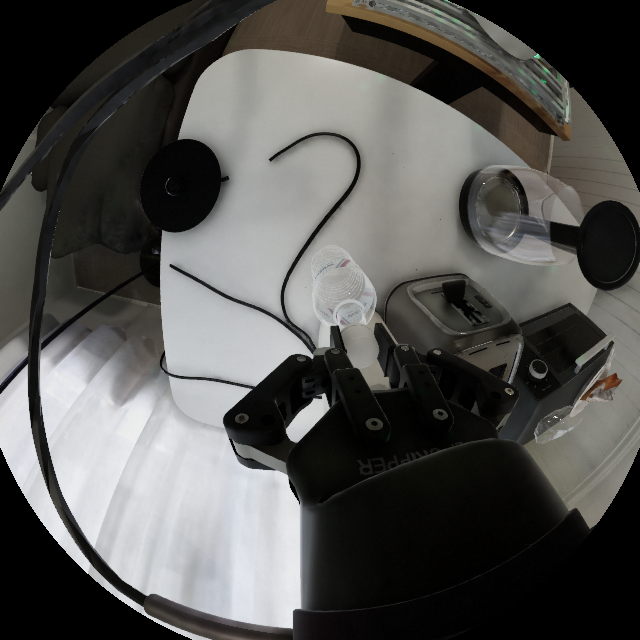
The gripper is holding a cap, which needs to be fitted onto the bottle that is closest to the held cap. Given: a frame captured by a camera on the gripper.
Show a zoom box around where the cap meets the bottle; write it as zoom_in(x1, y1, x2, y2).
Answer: zoom_in(290, 280, 390, 380)
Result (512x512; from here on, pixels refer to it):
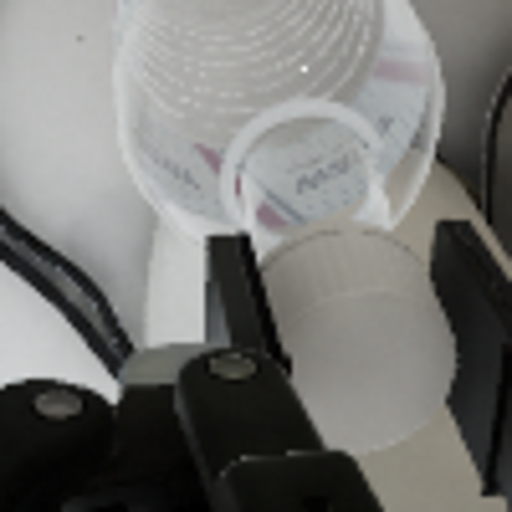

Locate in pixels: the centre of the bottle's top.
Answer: [321, 227]

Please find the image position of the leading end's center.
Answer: [336, 305]

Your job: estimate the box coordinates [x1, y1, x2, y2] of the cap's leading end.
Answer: [241, 220, 428, 383]

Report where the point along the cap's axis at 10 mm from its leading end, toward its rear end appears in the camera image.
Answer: [348, 344]

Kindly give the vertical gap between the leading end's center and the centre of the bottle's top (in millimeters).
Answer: 19

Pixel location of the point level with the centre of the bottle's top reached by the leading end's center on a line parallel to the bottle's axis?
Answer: [314, 239]

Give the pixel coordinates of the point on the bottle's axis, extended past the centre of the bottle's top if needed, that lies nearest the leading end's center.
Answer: [343, 292]

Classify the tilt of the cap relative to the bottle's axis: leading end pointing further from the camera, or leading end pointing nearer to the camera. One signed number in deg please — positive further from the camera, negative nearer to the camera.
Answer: 0

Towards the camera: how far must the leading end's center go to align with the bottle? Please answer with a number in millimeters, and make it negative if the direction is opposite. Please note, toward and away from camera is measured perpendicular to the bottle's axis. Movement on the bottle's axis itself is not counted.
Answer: 2
